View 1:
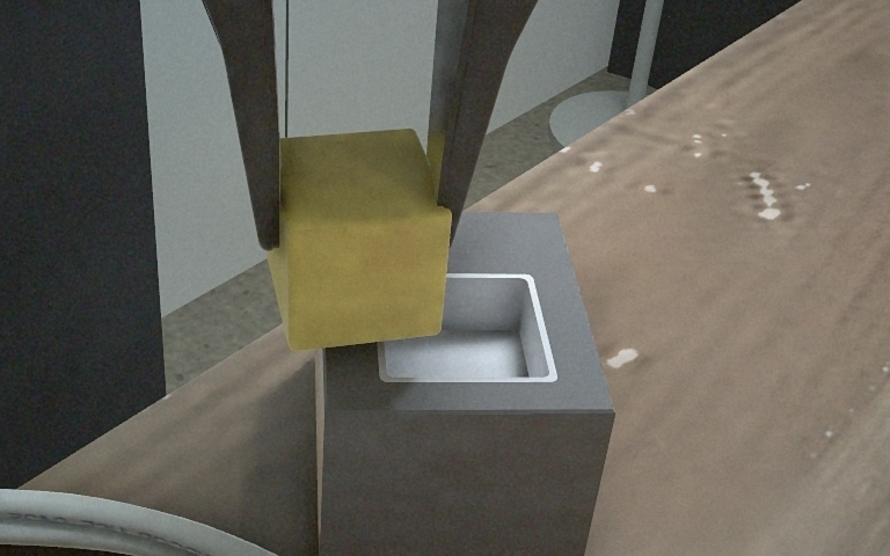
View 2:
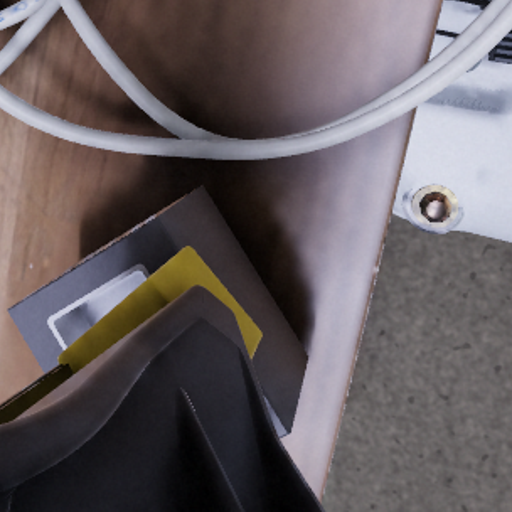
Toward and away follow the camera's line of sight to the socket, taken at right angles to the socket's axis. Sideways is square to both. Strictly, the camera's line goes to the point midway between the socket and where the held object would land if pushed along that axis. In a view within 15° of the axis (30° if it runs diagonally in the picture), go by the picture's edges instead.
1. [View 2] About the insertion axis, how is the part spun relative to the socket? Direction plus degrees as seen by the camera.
CCW 9°

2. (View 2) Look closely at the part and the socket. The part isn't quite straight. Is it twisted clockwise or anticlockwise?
anticlockwise

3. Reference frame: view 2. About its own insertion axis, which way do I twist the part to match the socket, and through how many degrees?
Clockwise, through 9 degrees.

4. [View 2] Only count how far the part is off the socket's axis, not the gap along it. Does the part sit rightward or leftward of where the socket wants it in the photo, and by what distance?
Rightward, 7.2 mm

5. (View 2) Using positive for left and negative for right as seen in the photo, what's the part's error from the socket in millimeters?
-7.2 mm

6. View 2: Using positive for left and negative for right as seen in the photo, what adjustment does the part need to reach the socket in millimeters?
+7.2 mm

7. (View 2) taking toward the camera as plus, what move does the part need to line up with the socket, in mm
-17.4 mm

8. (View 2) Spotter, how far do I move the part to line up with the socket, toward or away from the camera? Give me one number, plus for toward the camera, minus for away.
-17.4 mm

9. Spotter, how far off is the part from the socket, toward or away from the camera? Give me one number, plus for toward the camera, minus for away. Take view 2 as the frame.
+17.4 mm
